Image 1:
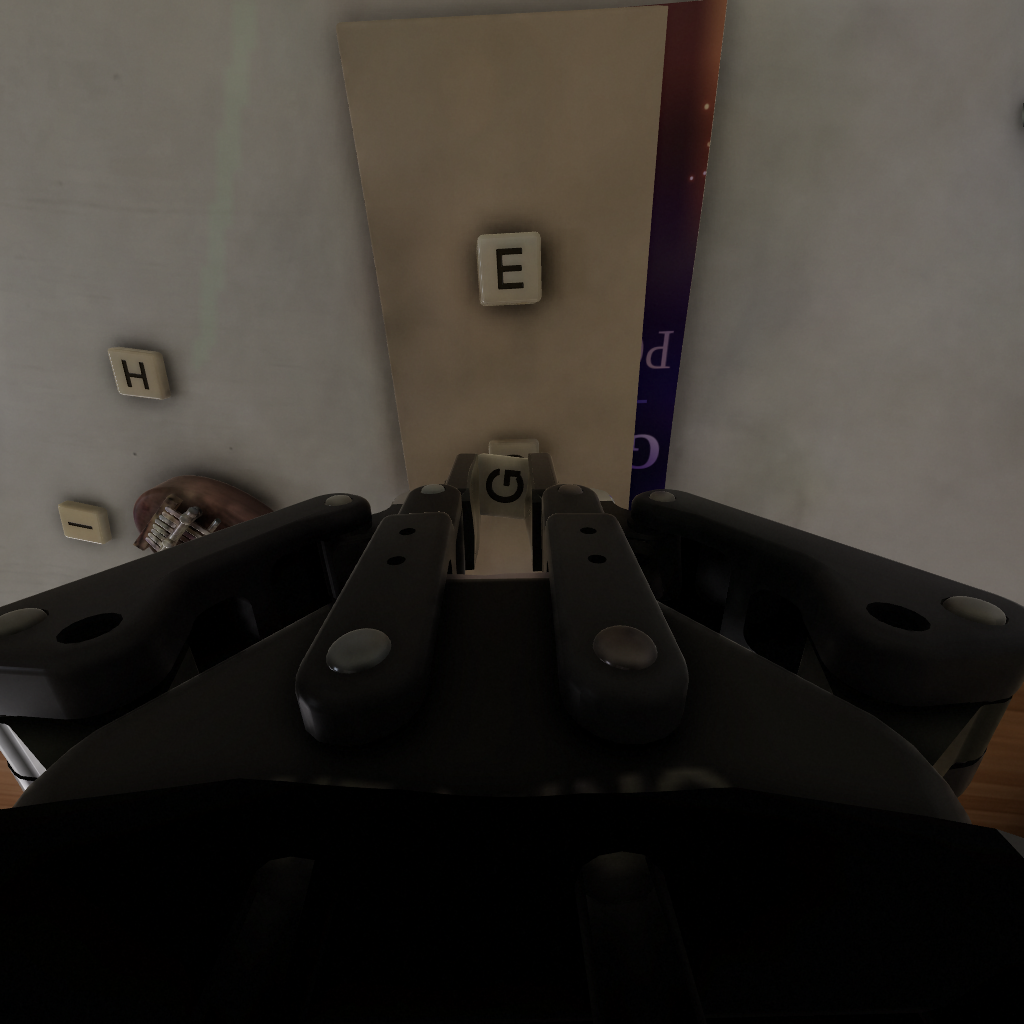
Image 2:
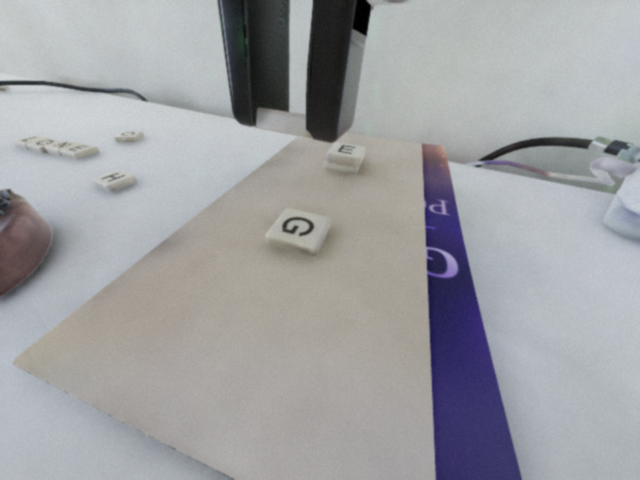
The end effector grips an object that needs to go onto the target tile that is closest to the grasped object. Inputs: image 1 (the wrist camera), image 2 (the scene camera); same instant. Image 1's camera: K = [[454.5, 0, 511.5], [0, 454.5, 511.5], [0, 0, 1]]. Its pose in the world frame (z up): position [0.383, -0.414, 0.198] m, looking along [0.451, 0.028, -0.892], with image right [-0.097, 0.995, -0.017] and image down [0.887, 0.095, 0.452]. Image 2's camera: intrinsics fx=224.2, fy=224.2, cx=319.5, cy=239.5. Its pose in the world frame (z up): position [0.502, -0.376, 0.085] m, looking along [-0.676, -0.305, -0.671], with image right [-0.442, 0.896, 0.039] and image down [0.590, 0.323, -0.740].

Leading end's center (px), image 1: (505, 486)
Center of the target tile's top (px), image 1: (514, 466)
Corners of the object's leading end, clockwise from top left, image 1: (478, 452), (538, 459), (531, 518), (472, 512)
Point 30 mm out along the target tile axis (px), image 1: (513, 499)
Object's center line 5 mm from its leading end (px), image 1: (504, 487)
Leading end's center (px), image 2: (296, 135)
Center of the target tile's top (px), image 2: (299, 225)
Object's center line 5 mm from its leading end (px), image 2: (298, 116)
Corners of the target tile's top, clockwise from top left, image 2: (286, 206), (332, 216), (315, 249), (262, 235)
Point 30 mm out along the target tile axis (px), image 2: (297, 140)
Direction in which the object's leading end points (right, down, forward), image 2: [-0.17, 0.90, 0.41]
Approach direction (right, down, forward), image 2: [-0.04, 0.74, 0.67]
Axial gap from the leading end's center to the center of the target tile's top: 2.98 cm
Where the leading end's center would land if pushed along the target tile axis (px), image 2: (298, 216)
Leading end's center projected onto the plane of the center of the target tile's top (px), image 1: (507, 454)
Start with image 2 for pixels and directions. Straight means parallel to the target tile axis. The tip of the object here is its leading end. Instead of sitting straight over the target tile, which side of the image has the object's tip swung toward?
Left
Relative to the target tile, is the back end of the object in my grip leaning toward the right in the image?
Yes
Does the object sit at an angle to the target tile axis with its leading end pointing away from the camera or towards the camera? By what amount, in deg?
16.7° towards
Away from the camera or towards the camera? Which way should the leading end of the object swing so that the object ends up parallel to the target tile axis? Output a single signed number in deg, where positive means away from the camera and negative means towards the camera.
16.7
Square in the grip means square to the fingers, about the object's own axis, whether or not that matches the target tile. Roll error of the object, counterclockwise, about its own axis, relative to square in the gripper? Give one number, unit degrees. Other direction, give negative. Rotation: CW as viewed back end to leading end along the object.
-7.6
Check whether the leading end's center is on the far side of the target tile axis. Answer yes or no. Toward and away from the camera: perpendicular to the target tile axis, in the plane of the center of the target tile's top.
Yes
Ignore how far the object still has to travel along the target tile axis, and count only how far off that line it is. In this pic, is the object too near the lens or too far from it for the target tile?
Too far
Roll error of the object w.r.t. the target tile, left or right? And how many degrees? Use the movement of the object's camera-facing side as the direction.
8.4° left
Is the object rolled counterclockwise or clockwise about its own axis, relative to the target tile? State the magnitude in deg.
8.4° clockwise
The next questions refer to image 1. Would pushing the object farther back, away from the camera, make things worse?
No
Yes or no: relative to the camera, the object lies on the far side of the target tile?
No
